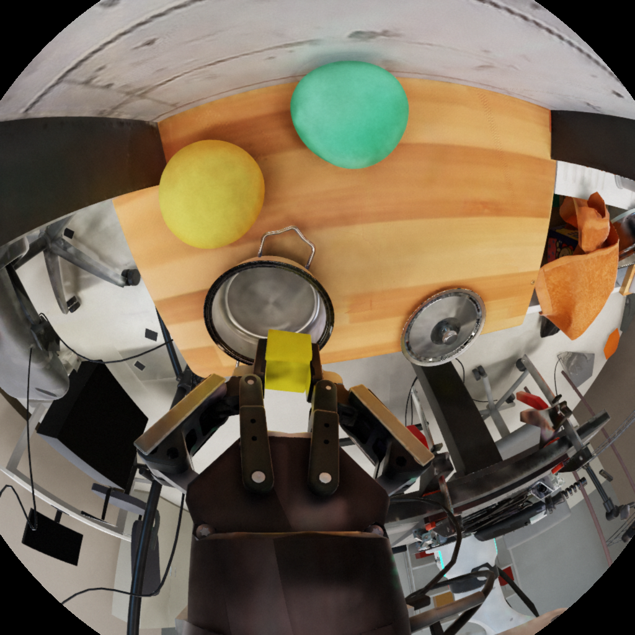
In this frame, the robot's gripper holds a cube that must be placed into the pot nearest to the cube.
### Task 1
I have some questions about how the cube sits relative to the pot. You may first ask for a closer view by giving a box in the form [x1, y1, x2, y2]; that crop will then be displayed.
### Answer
[170, 190, 470, 490]
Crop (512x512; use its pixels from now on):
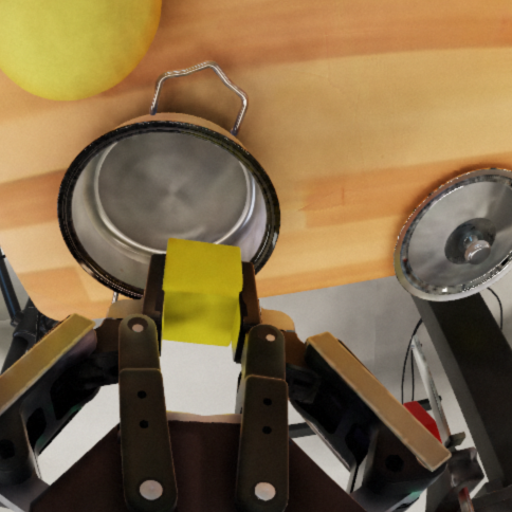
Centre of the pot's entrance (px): [167, 227]
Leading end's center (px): [199, 267]
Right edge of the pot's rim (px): [274, 236]
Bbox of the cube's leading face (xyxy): [161, 236, 240, 295]
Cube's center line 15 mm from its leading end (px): [198, 293]
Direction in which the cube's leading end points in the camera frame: [-0.07, -0.59, 0.80]
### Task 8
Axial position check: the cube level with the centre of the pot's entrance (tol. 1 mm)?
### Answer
No
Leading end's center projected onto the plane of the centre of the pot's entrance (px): [200, 240]
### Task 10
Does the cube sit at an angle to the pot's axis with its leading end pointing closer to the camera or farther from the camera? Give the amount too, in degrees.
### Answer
1° closer
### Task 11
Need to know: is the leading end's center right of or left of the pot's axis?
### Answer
Right
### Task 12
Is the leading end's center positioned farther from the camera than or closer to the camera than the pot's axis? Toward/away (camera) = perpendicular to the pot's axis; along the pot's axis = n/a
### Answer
Farther
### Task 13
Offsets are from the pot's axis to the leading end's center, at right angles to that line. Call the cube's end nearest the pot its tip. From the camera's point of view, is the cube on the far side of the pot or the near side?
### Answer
The far side
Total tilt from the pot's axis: 1°
